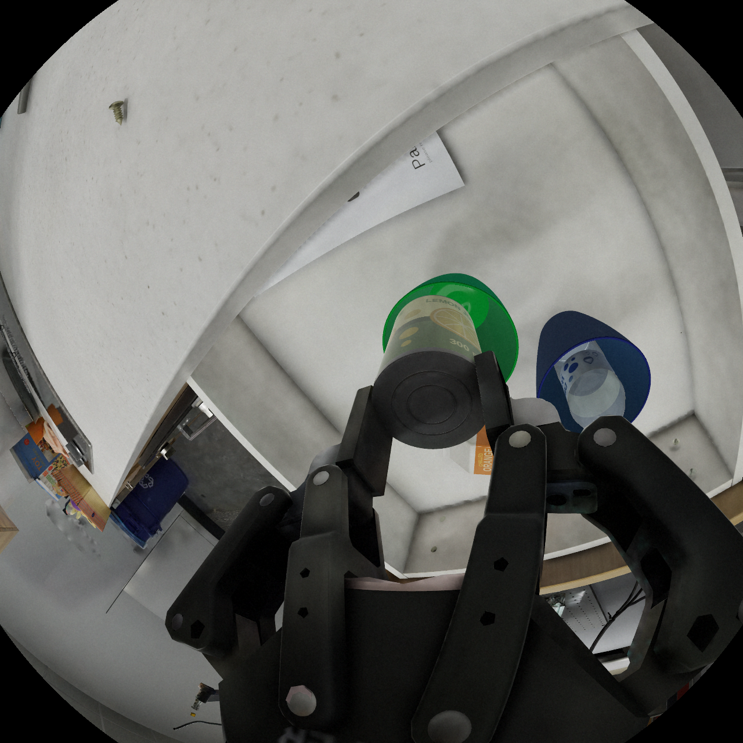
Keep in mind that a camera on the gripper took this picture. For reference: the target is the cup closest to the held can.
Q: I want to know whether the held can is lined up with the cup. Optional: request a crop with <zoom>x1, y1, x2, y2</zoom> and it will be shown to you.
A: <zoom>270, 130, 610, 470</zoom>
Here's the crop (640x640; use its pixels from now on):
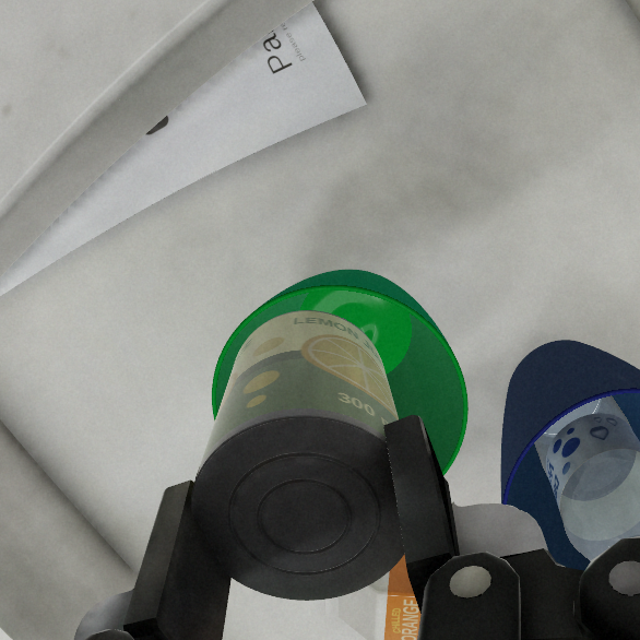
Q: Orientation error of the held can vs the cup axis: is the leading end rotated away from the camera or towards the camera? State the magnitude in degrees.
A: Away, 1.5 degrees
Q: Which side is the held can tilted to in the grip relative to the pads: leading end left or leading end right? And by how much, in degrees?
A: Left, 0.2 degrees
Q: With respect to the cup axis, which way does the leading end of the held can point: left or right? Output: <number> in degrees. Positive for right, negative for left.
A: -7.1
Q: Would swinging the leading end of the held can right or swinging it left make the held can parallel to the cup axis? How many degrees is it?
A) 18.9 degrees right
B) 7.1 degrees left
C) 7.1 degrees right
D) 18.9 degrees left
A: C
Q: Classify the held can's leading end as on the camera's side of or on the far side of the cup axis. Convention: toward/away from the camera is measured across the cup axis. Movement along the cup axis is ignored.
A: Camera's side
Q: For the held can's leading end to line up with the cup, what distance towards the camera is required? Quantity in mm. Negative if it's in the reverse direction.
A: -11.0
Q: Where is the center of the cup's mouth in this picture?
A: (337, 414)
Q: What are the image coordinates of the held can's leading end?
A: (308, 382)
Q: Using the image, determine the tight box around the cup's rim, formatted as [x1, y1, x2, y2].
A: [215, 290, 463, 516]
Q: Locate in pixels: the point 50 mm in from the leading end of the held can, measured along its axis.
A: (305, 483)
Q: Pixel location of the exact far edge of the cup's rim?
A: (308, 511)
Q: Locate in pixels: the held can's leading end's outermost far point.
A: (293, 446)
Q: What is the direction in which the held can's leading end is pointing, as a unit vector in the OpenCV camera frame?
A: [0.19, -0.52, 0.84]
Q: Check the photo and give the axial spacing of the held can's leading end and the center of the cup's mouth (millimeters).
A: 7.5 mm
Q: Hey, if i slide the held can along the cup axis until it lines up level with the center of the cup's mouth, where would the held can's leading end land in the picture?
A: (312, 371)
